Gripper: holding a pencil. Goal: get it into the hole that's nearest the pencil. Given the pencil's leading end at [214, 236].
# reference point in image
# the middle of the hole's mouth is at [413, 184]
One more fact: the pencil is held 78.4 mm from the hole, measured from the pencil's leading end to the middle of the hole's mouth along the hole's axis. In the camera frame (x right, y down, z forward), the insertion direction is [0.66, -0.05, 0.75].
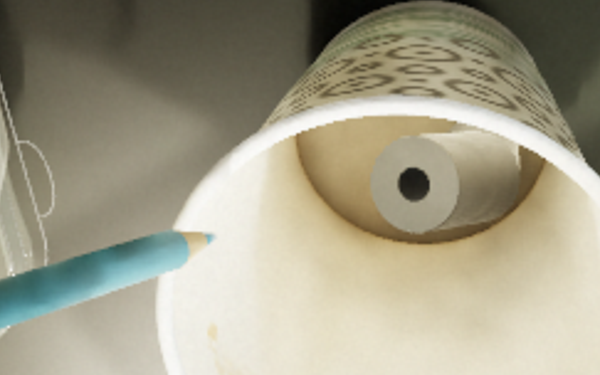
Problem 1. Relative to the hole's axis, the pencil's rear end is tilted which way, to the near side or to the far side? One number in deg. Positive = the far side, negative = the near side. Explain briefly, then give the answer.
Leading end at [214, 236]
50 mm back along its center line: [46, 289]
If it were straight, that would be at [25, 263]
The difference has a component of 15.8 px to the near side
At about 4.92 px/mm, that's 15.8 / 4.92 = 3.2 mm
Its rear end leans asin(3.2 / 50) = 4° that way, so its leading end points to the far side
=> -4
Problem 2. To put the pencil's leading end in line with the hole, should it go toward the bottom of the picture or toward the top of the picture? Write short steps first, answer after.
Leading end at [214, 236], hole at [413, 184]
Gap along the axis ≈ 78.4 mm
Pushed straight in, it lands at [419, 206]
Its miss has a component of 22.5 px toward the bottom of the picture
Scale that way ≈ 4.58 px/mm
Offset = 22.5 / 4.58 = 4.9 mm
=> Up
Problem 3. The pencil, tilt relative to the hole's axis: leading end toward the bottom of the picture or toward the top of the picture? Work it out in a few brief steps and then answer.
Leading end at [214, 236]
50 mm back along its center line: [46, 289]
If it were straight, that would be at [25, 263]
The difference has a component of 27.9 px toward the bottom of the picture
At about 6.65 px/mm, that's 27.9 / 6.65 = 4.2 mm
Its rear end leans asin(4.2 / 50) = 5° that way, so its leading end points toward the top of the picture
=> Up
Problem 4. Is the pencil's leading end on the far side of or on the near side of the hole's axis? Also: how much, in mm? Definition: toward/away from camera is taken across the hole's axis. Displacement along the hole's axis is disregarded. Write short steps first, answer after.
Leading end at [214, 236], hole at [413, 184]
Gap along the axis ≈ 78.4 mm
Pushed straight in, it lands at [419, 206]
Its miss has a component of 2.9 px to the near side
Scale that way ≈ 4.2 px/mm
Offset = 2.9 / 4.2 = 0.7 mm
=> Near side, 0.7 mm
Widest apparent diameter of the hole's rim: 35 px
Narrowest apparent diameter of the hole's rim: 32 px
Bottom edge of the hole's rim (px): [416, 201]
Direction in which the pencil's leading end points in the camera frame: [0.59, -0.12, 0.80]
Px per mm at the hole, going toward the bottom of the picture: 4.6
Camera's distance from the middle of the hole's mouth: 32.7 cm
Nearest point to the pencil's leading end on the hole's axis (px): [207, 209]
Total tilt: 6°
